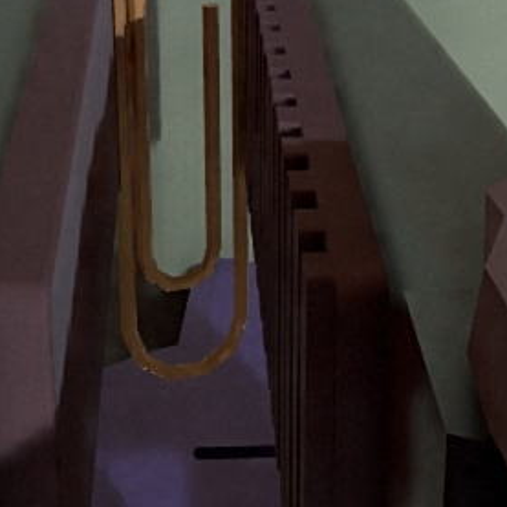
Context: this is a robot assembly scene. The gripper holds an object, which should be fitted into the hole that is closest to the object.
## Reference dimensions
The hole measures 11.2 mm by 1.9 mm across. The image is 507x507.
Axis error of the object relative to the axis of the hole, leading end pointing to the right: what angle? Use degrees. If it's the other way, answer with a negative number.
0

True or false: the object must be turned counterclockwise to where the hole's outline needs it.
False

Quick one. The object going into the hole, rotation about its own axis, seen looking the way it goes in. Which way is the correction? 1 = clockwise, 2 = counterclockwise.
1

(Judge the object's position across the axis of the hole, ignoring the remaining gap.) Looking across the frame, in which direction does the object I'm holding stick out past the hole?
To the left.

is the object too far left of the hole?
yes

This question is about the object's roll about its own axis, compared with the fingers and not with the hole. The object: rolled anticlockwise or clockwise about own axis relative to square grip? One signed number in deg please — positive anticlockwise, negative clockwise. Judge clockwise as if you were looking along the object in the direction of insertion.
+15

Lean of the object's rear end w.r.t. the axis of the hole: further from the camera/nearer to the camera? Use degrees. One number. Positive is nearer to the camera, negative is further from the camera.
-1

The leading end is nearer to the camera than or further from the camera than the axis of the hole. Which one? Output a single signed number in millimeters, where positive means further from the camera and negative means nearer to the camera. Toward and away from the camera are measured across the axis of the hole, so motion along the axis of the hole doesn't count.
-1.7

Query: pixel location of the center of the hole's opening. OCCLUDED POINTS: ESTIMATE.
[259, 451]

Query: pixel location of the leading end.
[187, 377]

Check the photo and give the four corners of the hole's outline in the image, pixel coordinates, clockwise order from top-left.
[191, 447], [325, 443], [328, 456], [192, 460]

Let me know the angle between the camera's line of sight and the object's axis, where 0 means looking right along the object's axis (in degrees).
60°

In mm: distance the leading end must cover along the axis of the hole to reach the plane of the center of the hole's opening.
8.1 mm

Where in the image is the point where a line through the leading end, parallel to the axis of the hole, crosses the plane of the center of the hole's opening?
[188, 463]
